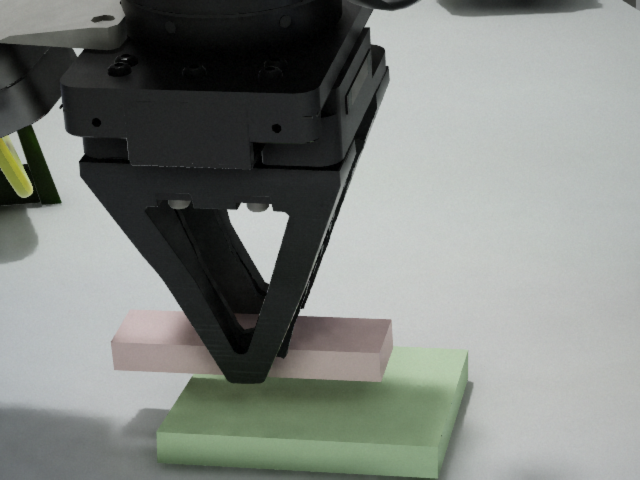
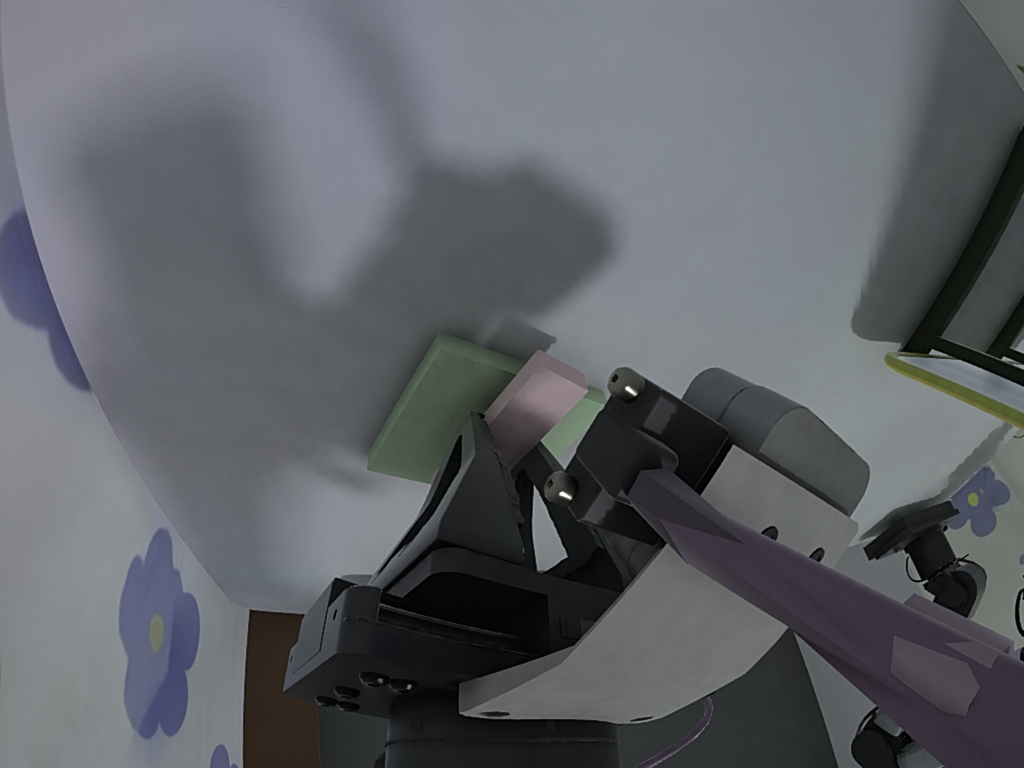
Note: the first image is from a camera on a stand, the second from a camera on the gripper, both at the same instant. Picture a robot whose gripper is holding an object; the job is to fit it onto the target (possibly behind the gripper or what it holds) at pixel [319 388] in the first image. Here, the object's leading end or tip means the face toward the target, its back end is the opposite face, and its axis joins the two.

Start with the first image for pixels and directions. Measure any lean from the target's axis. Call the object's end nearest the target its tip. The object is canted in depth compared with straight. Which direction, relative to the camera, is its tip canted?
Away from the camera

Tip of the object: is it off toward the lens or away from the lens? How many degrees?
Away from the lens, 8.8°

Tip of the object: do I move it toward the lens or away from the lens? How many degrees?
Toward the lens, 8.8°

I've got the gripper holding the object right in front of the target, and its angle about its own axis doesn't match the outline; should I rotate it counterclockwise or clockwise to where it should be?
Rotate it 2.2° counterclockwise.

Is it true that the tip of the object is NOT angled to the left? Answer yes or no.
yes

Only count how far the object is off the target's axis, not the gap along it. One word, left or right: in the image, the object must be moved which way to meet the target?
right

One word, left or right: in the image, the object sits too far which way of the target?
left

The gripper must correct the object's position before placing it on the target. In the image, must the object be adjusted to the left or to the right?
To the right
